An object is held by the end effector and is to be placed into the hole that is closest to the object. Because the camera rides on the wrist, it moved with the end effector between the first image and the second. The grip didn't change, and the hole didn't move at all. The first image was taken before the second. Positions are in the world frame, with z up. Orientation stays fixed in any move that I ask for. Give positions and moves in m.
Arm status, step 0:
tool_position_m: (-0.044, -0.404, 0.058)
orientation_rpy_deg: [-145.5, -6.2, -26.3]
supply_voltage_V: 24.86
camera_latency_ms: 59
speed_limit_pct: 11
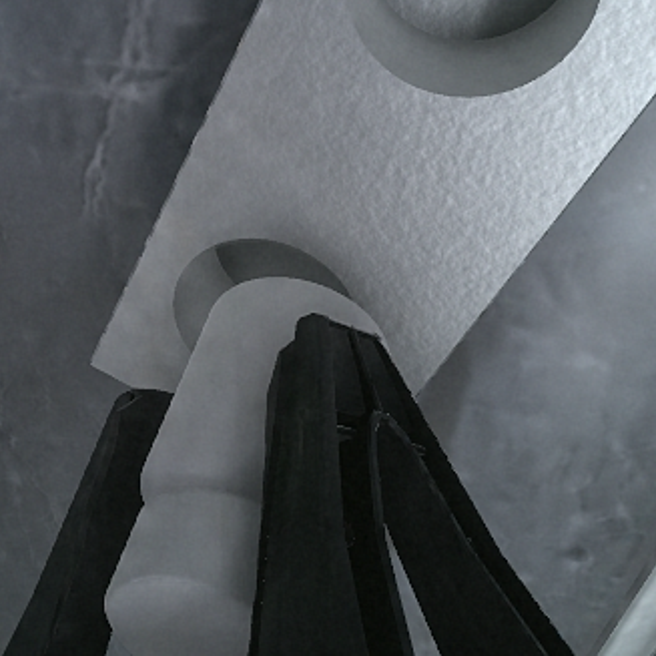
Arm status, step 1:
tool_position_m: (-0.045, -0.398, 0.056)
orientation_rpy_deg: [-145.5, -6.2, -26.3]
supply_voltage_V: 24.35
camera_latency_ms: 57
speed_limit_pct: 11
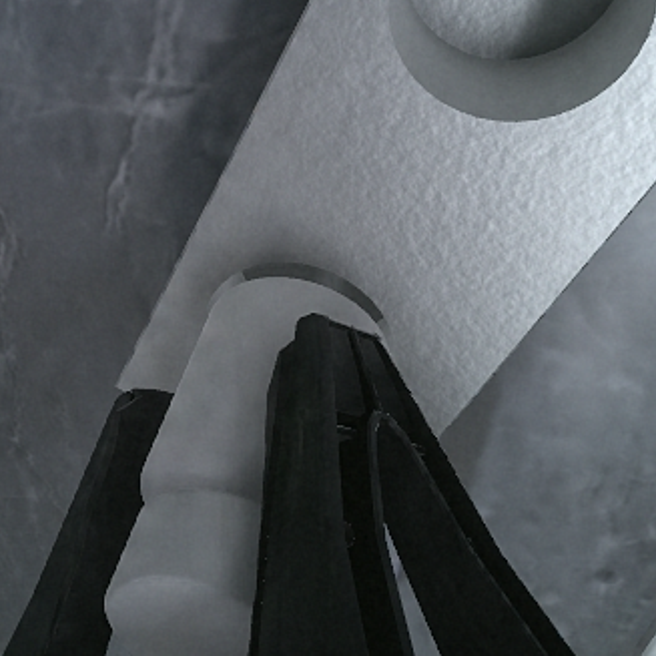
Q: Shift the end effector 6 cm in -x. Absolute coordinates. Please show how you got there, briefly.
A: Now at (-0.045, -0.398, 0.056)
Move by (-0.060, 0.000, 0.000)
x: -0.045 - 0.060 = -0.105
y: -0.398 + 0.000 = -0.398
z: 0.056 + 0.000 = 0.056
Final answer: (-0.105, -0.398, 0.056)
